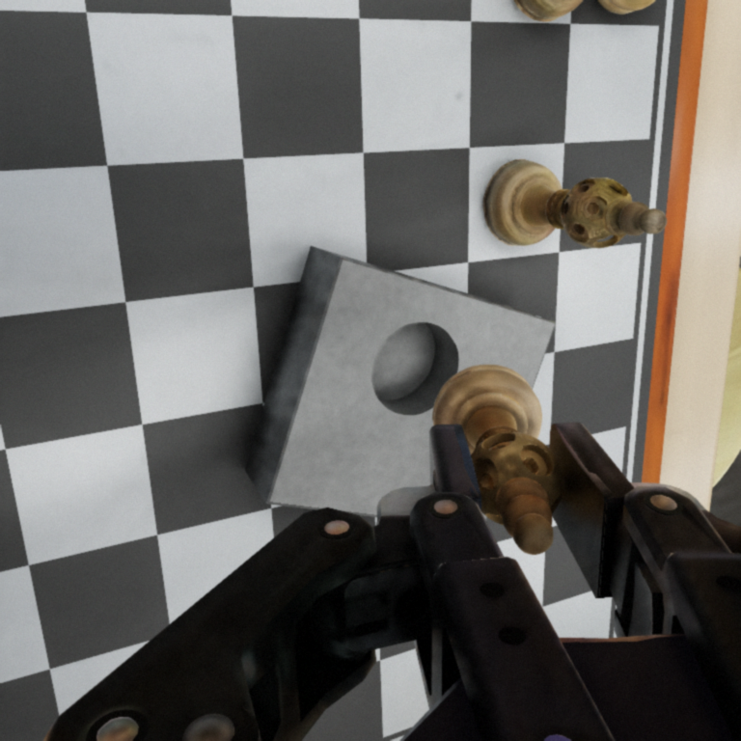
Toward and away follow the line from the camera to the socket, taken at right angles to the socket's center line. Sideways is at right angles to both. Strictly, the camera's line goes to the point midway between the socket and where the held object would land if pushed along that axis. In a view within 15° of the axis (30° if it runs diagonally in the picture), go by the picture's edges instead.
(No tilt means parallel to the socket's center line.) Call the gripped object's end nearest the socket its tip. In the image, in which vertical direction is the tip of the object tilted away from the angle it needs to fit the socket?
Up

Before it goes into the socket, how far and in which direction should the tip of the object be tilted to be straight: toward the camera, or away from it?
20° toward the camera
